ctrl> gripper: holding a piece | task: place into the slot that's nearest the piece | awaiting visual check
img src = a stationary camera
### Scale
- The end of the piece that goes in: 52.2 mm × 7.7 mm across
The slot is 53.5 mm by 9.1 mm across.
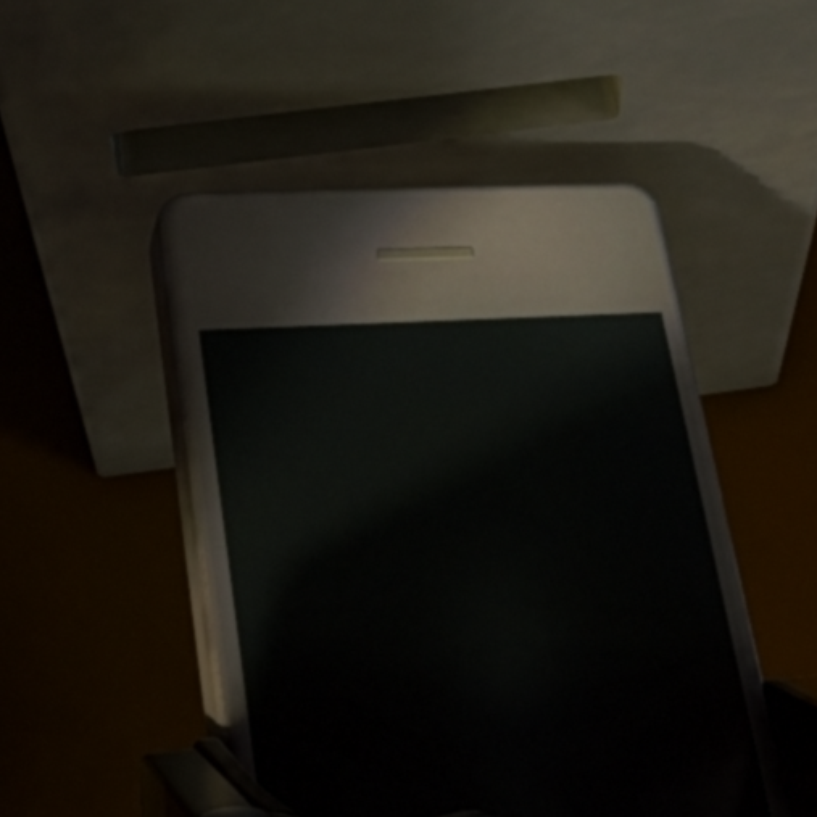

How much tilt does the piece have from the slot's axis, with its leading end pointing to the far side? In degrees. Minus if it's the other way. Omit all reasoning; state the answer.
0
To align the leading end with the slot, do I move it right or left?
Left
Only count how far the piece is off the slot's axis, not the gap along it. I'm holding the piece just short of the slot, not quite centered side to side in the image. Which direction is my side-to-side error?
Rightward.
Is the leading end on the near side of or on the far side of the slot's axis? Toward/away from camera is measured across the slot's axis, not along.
Near side
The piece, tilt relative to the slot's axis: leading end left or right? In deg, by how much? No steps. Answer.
1° left
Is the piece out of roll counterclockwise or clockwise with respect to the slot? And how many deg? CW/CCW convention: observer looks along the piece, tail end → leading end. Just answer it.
13° clockwise
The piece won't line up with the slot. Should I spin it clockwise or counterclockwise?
Spin it 13° counterclockwise.
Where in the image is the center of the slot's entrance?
[371, 125]
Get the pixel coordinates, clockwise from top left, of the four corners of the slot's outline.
[108, 132], [623, 73], [618, 118], [118, 177]
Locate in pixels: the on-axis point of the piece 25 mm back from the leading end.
[445, 417]
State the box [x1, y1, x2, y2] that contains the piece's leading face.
[154, 179, 649, 223]
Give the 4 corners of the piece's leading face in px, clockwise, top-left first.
[165, 183], [649, 179], [628, 216], [154, 223]
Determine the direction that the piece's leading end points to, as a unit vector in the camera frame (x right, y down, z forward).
[-0.21, -0.87, 0.45]
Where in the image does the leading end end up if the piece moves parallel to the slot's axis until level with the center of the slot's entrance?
[391, 103]
